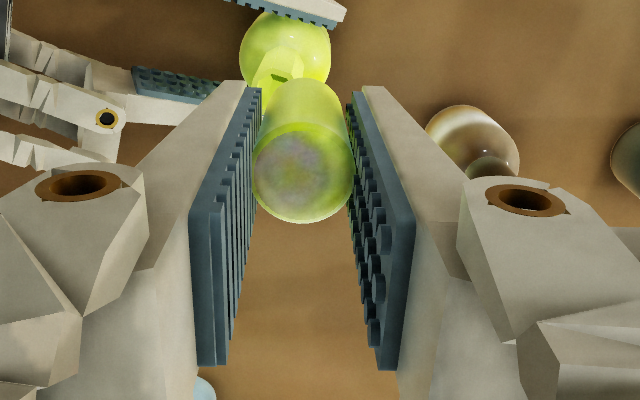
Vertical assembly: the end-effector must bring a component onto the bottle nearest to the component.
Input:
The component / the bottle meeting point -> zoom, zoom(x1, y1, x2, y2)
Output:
zoom(180, 30, 370, 220)
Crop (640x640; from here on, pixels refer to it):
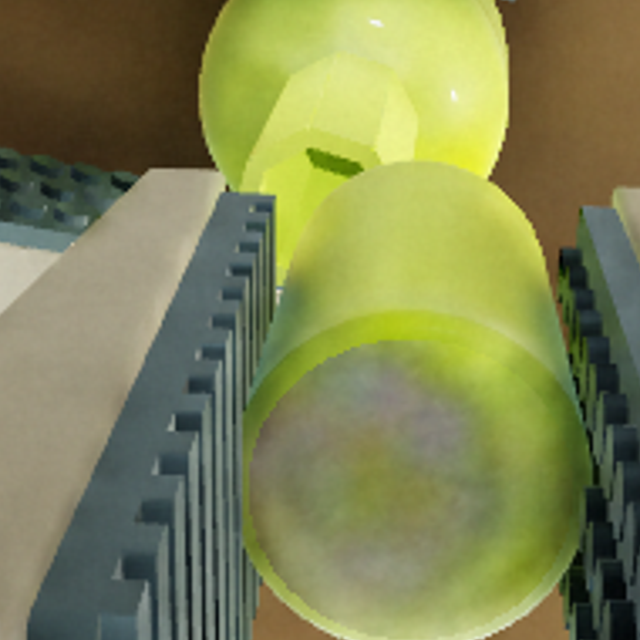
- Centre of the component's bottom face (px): (418, 284)
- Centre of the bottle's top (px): (318, 214)
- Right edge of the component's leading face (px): (545, 284)
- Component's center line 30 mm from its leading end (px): (412, 445)
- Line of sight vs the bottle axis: 15 deg
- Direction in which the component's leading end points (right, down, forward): [-0.02, -0.42, 0.91]
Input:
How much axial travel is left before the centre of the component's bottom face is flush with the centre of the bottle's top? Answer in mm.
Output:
Unclear from nearly end-on: roughly 7 to 22 mm. A look from the side would help.
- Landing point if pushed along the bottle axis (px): (423, 221)
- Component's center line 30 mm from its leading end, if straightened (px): (404, 452)
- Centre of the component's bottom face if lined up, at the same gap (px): (299, 277)
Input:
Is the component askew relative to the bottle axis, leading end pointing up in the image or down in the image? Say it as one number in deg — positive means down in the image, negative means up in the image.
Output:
1
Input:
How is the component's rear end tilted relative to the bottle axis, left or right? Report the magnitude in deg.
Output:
Right, 1 deg
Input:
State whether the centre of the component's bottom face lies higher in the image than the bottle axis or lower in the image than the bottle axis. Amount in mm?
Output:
Lower, 0.5 mm
